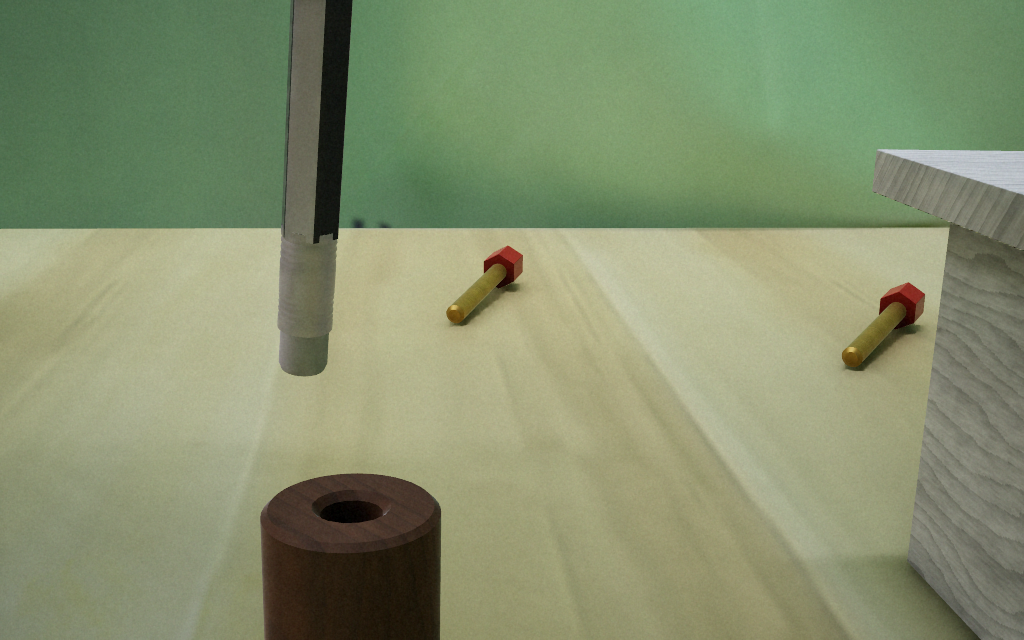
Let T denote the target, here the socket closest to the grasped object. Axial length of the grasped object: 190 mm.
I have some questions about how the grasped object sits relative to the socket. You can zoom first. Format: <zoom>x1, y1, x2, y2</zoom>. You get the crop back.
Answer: <zoom>60, 130, 570, 640</zoom>
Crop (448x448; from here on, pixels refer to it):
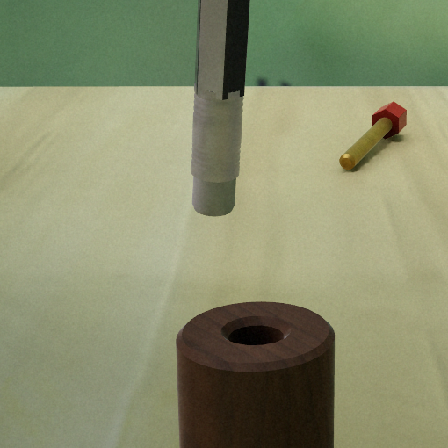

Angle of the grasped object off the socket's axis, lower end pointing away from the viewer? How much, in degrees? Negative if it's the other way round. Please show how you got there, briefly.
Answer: If it were straight, the grasped object would be seen about 72° from end-on
It's seen about 63° from end-on
Its upper end leans 72 - 63 = 9° toward the viewer, so its lower end points away from the viewer
Final answer: +9

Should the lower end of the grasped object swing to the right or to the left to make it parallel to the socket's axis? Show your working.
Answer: Lower end at (213, 209)
30 mm back along its center line: (222, 26)
If it were straight, that would be at (208, 19)
The difference has a component of 14.0 px to the right
At about 6.85 px/mm, that's 14.0 / 6.85 = 2.0 mm
Its upper end leans asin(2.0 / 30) = 4° that way, so its lower end points to the left
Final answer: Right

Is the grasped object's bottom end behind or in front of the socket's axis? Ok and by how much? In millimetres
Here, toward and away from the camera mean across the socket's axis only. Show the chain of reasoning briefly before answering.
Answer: Lower end at (213, 209), socket at (256, 330)
Gap along the axis ≈ 21.2 mm
Pushed straight in, it lands at (216, 333)
Its miss has a component of 1.5 px toward the viewer
Scale that way ≈ 2.55 px/mm
Offset = 1.5 / 2.55 = 0.6 mm
Final answer: 0.6 mm in front
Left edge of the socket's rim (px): (224, 331)
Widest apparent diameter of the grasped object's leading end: 43 px
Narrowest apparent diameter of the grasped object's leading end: 19 px
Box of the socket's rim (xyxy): [224, 317, 287, 343]
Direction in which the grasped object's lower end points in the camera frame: [-0.12, 0.91, 0.40]
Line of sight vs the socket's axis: 66°
